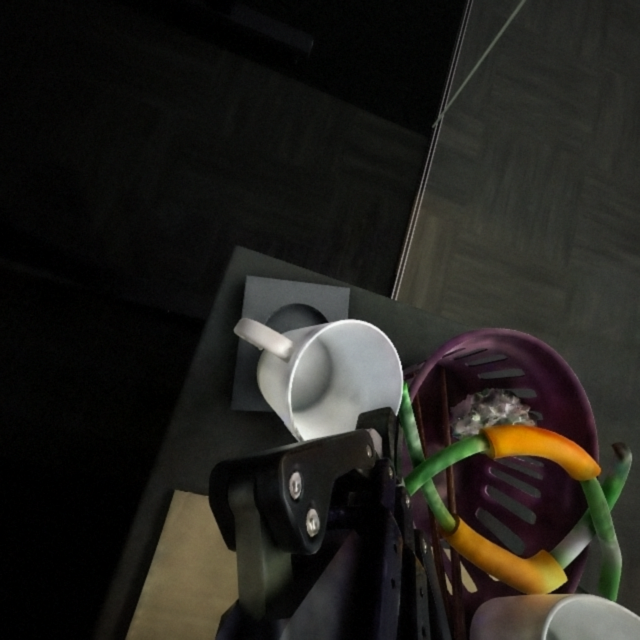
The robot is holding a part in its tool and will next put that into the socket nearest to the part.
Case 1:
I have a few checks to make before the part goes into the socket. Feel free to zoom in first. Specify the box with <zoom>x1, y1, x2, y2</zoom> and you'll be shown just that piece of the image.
<zoom>230, 250, 430, 450</zoom>
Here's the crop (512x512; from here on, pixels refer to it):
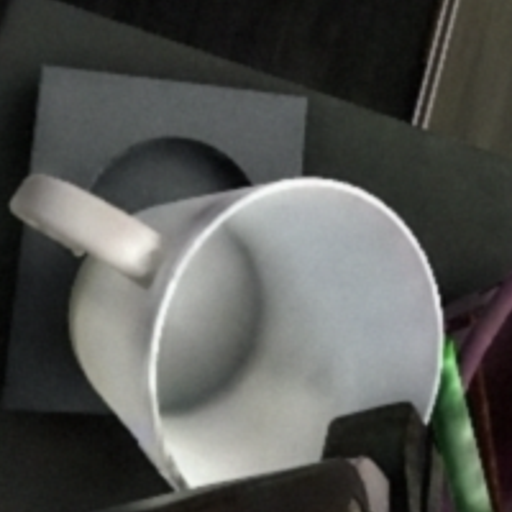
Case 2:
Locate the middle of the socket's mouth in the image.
(171, 229)
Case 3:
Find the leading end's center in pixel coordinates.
(167, 306)
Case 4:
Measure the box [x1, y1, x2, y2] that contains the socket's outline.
[76, 137, 262, 323]
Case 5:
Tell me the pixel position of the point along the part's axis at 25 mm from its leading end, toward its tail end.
(200, 317)
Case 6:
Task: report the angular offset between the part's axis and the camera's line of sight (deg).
23.5
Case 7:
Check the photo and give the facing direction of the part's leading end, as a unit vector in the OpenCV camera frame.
[-0.46, 0.05, 0.89]
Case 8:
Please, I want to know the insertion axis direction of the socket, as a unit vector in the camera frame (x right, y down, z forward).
[-0.16, 0.10, 0.98]
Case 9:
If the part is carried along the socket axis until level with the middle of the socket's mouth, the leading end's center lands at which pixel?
(163, 300)
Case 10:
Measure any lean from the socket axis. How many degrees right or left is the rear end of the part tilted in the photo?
18.2° right.
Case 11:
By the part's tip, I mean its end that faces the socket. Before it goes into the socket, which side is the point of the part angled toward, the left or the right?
It's angled toward the left.
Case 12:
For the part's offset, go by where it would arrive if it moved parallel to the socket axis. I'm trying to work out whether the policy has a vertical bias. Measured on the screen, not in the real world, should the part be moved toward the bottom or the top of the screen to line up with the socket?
Top
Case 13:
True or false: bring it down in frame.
False
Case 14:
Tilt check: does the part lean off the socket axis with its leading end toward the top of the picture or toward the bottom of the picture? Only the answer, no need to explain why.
Up
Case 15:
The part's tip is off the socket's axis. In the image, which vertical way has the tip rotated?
Up
